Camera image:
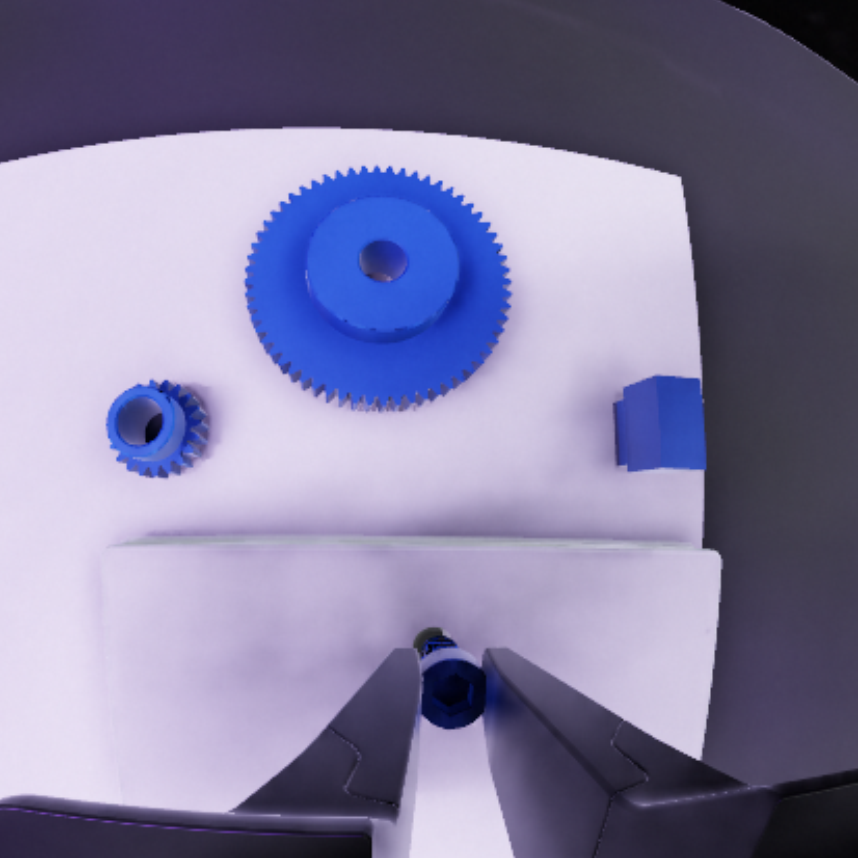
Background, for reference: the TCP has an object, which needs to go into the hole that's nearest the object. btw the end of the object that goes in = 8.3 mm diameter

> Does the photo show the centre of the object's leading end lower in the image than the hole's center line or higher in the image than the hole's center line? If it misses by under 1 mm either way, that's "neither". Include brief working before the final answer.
Leading end at [439, 653], hole at [433, 647]
Gap along the axis ≈ 5.8 mm
Pushed straight in, it lands at [435, 647]
Its miss has a component of 0.7 px down in the image
Scale that way ≈ 4.39 px/mm
Offset = 0.7 / 4.39 = 0.2 mm
So: neither
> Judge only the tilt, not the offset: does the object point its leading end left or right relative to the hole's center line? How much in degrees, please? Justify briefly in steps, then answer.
Leading end at [439, 653]
20 mm back along its center line: [446, 681]
If it were straight, that would be at [458, 677]
The difference has a component of 11.0 px left
At about 5.38 px/mm, that's 11.0 / 5.38 = 2.0 mm
Its back end leans asin(2.0 / 20) = 6° that way, so its leading end points right
So: Right, 6°
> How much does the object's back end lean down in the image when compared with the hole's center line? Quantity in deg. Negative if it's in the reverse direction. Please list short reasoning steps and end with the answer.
Leading end at [439, 653]
20 mm back along its center line: [446, 681]
If it were straight, that would be at [458, 677]
The difference has a component of 3.2 px down in the image
At about 5.28 px/mm, that's 3.2 / 5.28 = 0.6 mm
Its back end leans asin(0.6 / 20) = 2° that way, so its leading end points up in the image
So: 2
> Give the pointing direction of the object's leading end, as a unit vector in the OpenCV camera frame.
[0.02, -0.14, 0.99]
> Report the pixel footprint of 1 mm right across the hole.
4.4
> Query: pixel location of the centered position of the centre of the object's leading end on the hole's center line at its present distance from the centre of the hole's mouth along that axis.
[437, 652]
